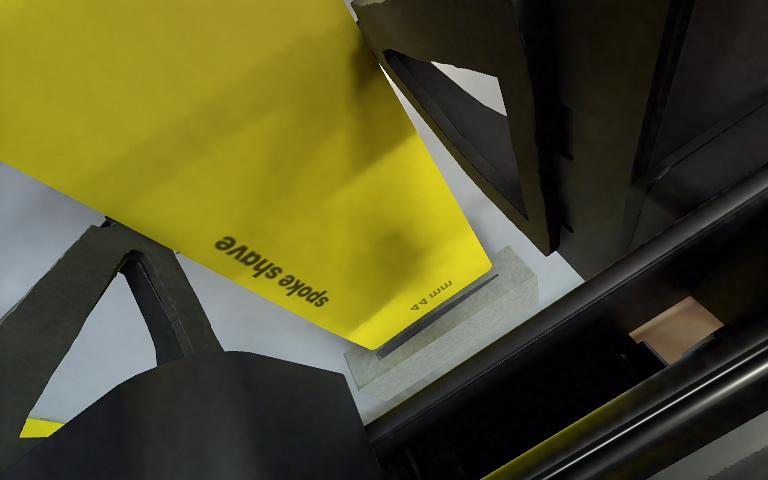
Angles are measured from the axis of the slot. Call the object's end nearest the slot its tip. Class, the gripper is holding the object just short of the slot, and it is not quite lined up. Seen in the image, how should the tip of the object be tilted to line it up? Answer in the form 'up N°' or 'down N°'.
up 2°
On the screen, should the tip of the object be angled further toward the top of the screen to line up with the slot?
Yes
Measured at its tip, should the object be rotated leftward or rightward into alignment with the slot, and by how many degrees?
Leftward, 6°
